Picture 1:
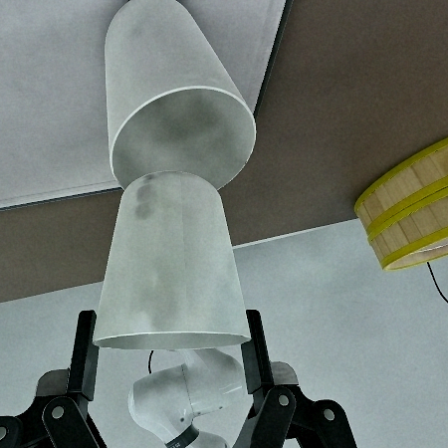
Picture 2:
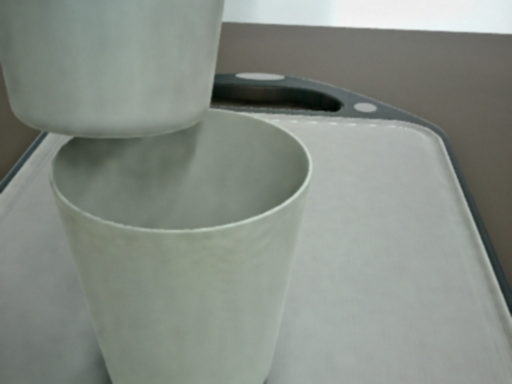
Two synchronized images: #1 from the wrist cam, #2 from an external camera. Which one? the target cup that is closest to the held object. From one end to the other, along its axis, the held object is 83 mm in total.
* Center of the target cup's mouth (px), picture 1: (184,159)
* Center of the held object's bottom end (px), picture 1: (172,200)
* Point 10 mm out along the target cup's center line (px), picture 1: (189,174)
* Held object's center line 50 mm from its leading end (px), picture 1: (172,281)
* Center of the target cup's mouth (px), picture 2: (183,160)
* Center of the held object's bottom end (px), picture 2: (113,119)
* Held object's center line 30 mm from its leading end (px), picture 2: (110,16)
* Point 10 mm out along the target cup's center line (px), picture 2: (181,129)
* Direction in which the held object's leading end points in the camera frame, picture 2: [-0.04, 0.95, 0.31]
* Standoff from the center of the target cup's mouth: 8.0 mm
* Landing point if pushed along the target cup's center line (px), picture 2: (116,143)
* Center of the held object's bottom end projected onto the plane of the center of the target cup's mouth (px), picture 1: (168,189)
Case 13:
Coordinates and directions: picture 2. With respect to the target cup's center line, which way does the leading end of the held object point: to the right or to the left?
Left
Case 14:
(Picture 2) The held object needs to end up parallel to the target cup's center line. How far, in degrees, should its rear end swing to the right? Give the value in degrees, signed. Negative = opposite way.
-4
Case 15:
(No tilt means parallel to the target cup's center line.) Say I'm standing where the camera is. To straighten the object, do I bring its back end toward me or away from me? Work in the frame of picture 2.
Toward
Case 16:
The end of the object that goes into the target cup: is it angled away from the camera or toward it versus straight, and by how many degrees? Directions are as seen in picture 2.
Toward the camera, 12°
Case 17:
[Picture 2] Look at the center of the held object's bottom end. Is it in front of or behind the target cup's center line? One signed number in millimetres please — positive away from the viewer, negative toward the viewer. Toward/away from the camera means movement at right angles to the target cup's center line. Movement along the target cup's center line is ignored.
14.4
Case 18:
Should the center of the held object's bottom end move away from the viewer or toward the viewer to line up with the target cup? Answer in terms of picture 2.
Toward
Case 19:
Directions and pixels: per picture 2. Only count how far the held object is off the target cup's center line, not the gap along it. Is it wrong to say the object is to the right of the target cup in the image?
Yes
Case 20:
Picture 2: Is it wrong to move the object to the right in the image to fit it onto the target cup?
No
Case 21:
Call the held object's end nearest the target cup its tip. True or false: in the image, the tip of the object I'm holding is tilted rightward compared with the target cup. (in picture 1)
True
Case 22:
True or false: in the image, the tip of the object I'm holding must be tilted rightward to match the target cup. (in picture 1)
False
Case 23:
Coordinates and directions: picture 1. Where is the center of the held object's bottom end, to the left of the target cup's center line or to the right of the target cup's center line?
Left
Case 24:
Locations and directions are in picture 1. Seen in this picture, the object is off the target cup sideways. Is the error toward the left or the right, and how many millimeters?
Toward the left, 13.2 mm
